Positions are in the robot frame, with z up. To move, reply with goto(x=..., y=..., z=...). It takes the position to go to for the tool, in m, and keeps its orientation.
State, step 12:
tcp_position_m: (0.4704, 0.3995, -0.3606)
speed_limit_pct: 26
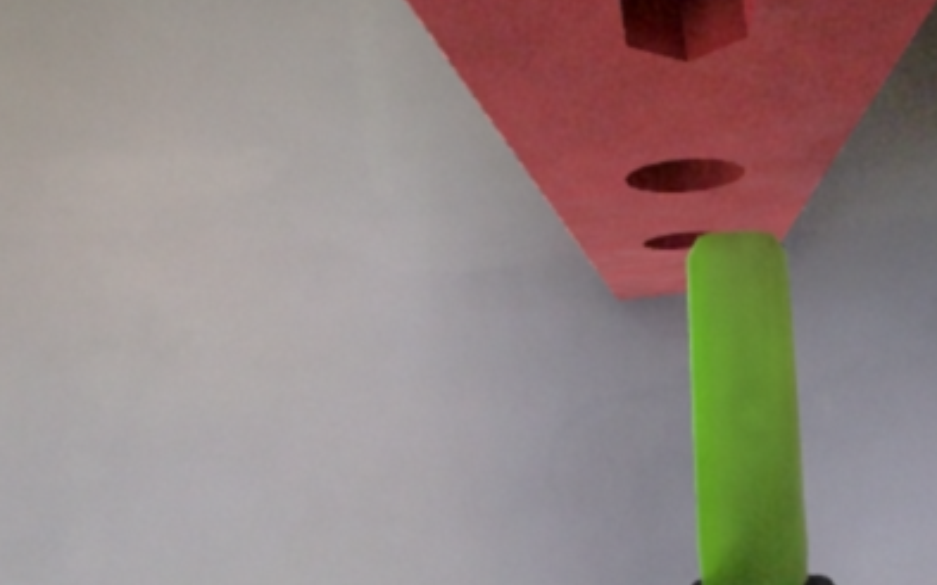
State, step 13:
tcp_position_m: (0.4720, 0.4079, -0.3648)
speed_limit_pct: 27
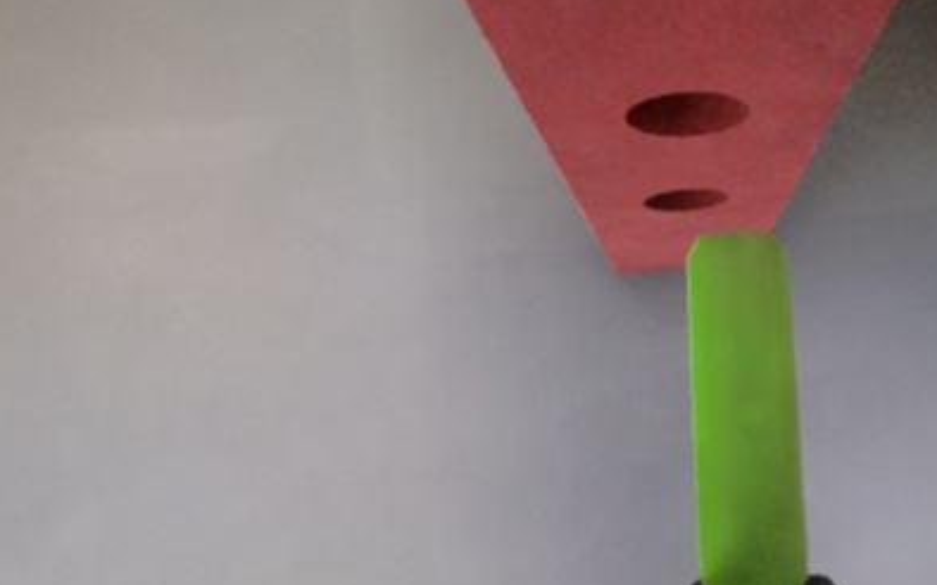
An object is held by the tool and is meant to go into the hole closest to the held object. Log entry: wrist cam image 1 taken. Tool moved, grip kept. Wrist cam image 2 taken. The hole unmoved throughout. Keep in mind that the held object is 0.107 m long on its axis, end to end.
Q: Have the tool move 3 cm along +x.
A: goto(x=0.5020, y=0.4079, z=-0.3648)
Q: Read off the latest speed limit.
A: 27%
